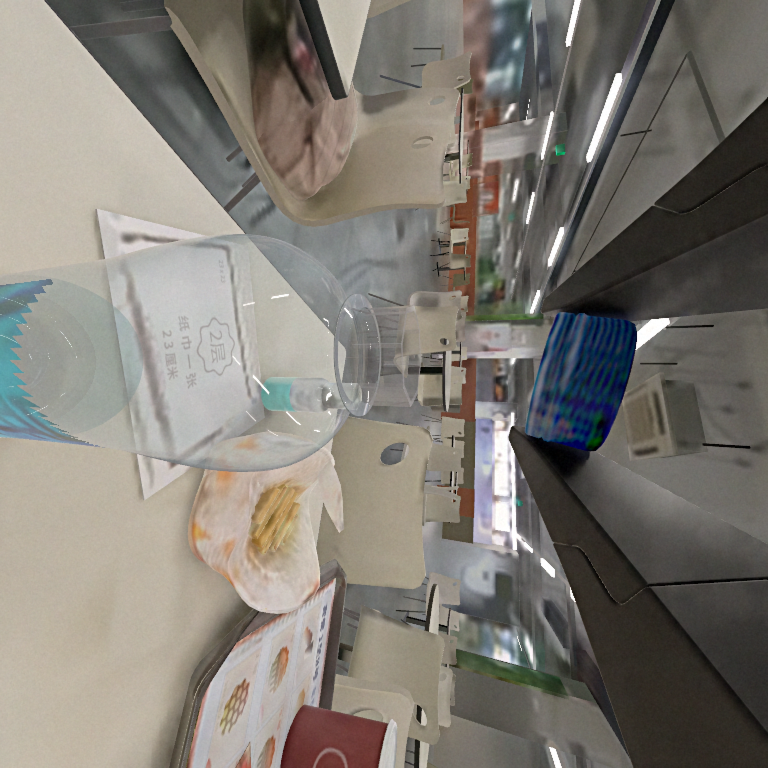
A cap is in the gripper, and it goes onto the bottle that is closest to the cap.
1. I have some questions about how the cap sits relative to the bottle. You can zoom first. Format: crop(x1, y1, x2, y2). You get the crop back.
crop(290, 200, 660, 570)
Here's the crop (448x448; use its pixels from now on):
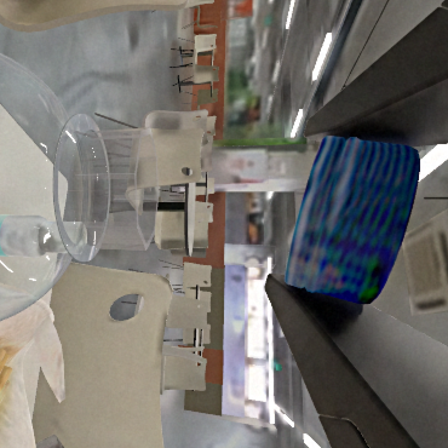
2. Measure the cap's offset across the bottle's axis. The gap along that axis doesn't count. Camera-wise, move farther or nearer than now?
Nearer
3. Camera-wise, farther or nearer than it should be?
Farther
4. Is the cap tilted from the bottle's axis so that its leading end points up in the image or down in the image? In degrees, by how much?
Up, 12°
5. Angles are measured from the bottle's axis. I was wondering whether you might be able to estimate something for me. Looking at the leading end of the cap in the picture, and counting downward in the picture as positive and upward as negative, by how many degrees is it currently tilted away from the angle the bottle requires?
-12°
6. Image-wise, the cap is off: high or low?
Low
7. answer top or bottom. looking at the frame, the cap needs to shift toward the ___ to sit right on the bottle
top
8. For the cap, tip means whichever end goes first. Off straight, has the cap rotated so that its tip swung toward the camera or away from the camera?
Away from the camera
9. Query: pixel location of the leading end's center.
(304, 211)
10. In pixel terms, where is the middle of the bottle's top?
(148, 188)
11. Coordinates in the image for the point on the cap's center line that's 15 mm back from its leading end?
(389, 228)
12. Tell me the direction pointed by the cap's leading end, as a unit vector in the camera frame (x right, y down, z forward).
[-0.83, -0.24, 0.50]
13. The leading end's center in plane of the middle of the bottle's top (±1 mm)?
No
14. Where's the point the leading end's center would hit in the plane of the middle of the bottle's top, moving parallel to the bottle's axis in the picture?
(153, 210)
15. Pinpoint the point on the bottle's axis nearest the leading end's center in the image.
(313, 187)
